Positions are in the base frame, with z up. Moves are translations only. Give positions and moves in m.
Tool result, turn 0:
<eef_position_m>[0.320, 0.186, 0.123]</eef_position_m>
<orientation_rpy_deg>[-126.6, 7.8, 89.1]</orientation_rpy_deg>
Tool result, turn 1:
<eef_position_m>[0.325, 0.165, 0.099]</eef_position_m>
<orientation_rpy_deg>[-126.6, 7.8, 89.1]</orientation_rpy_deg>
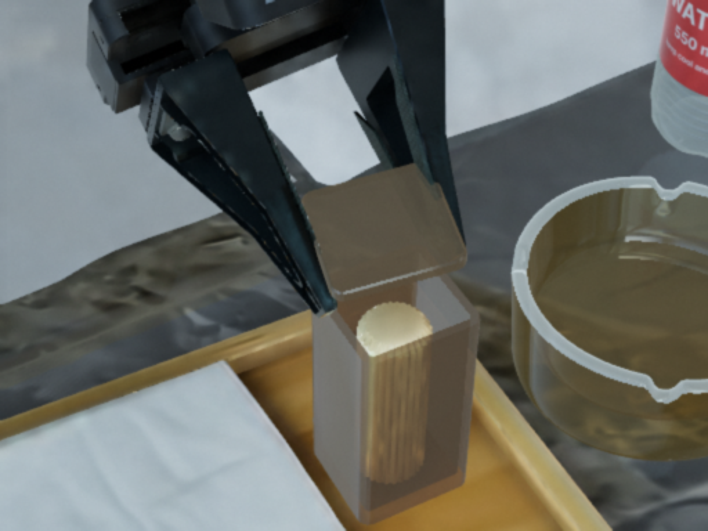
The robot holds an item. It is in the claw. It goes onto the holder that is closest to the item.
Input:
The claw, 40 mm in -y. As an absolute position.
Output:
[0.325, 0.125, 0.099]

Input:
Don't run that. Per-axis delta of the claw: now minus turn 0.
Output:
[0.005, -0.021, -0.024]

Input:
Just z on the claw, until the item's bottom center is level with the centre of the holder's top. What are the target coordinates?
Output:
[0.325, 0.165, 0.070]
